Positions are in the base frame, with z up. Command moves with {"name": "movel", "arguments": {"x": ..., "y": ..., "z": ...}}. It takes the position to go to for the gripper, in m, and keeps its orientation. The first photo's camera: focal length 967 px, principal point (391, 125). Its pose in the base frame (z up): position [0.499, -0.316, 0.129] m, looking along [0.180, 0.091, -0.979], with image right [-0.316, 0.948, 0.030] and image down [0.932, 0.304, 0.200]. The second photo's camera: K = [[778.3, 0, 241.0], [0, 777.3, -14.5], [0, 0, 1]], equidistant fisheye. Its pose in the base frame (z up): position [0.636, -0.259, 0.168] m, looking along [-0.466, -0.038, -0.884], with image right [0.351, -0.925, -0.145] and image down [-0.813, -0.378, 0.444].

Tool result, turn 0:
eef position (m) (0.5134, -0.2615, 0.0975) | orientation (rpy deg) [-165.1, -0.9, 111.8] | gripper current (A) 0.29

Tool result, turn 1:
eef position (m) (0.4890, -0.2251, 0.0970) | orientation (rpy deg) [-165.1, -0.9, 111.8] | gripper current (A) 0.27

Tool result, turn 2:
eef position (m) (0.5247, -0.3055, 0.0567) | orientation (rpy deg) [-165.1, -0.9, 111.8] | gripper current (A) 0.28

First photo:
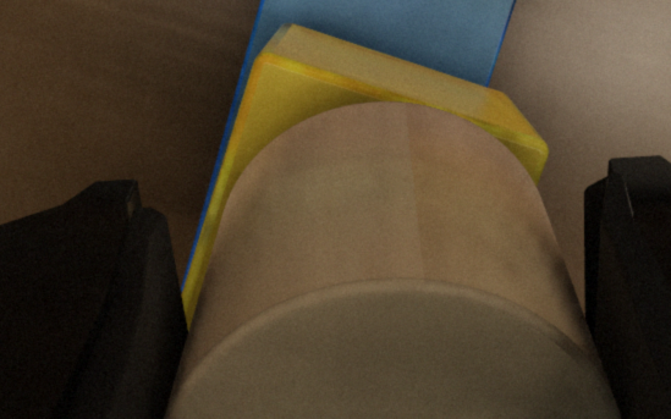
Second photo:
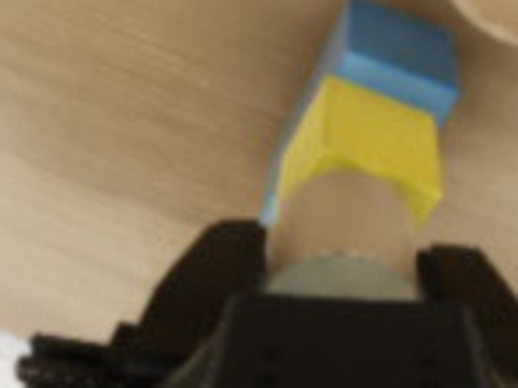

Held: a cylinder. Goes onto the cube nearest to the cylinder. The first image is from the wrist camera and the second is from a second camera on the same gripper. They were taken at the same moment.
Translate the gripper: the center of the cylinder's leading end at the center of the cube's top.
{"name": "movel", "arguments": {"x": 0.5257, "y": -0.3077, "z": 0.0529}}
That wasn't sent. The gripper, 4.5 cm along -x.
{"name": "movel", "arguments": {"x": 0.4797, "y": -0.3055, "z": 0.0567}}
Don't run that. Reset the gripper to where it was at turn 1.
{"name": "movel", "arguments": {"x": 0.4890, "y": -0.2251, "z": 0.0970}}
